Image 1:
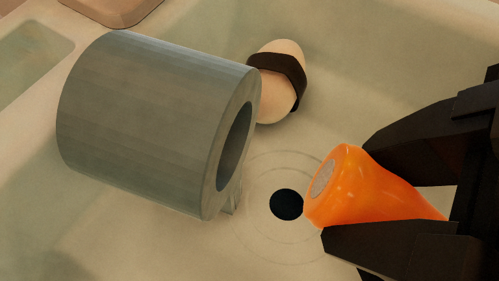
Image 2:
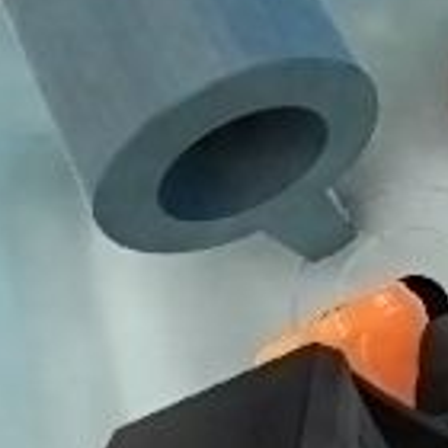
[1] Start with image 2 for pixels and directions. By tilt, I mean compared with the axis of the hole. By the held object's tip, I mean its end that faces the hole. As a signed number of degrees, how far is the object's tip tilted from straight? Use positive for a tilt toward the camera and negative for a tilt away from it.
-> +16°
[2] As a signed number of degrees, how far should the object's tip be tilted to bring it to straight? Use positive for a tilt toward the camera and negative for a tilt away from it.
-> -16°
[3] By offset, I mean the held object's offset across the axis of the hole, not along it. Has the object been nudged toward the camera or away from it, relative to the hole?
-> Away from it
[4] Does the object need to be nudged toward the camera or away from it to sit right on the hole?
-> Toward it
